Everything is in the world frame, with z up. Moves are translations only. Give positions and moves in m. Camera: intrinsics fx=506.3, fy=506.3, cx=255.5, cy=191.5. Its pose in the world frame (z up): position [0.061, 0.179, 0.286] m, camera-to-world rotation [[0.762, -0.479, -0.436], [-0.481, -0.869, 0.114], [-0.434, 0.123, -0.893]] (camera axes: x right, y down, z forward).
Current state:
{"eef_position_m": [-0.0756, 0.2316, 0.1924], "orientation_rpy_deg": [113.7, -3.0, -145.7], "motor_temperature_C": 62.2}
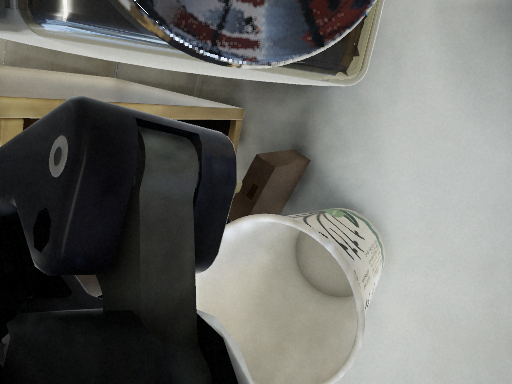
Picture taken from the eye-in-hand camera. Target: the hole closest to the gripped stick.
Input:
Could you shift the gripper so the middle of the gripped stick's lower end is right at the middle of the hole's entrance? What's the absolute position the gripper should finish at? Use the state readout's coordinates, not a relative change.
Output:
[-0.0750, 0.2265, 0.1838]
